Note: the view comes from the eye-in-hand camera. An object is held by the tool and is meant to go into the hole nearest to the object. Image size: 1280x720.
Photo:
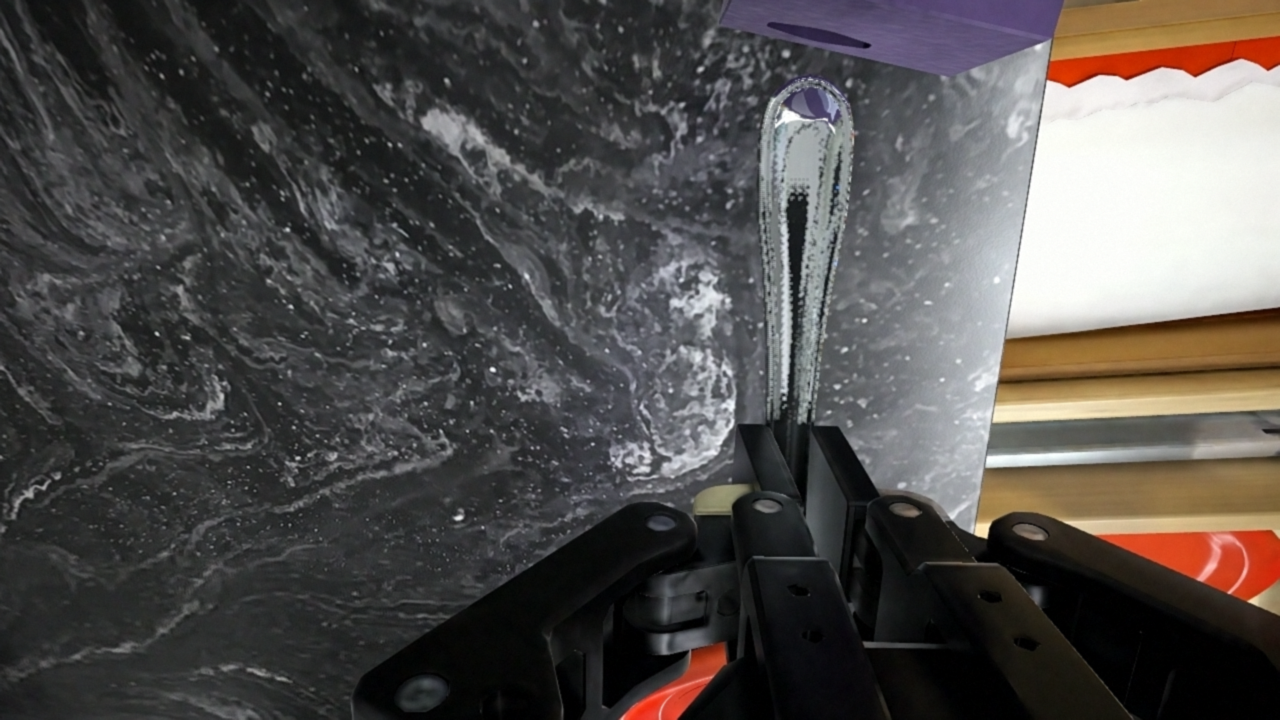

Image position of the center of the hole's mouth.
[818, 35]
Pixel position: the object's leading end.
[809, 75]
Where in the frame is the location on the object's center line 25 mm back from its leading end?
[803, 196]
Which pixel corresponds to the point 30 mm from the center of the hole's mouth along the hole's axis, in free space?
[783, 179]
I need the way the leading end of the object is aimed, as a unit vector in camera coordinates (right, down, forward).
[0.02, -0.99, -0.13]
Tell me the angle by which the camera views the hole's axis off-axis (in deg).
77
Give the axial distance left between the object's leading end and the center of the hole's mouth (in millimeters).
8.4
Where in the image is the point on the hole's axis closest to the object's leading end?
[808, 76]
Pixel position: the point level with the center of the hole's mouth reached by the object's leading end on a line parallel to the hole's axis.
[819, 33]
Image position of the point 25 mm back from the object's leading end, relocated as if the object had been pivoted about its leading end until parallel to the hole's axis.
[779, 194]
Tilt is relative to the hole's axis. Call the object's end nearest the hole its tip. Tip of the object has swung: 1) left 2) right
1
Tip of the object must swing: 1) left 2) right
2
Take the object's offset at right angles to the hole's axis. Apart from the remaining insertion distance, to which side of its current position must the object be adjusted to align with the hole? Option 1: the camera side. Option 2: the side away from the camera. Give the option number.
2
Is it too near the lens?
Yes
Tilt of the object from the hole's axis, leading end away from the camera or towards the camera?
Away
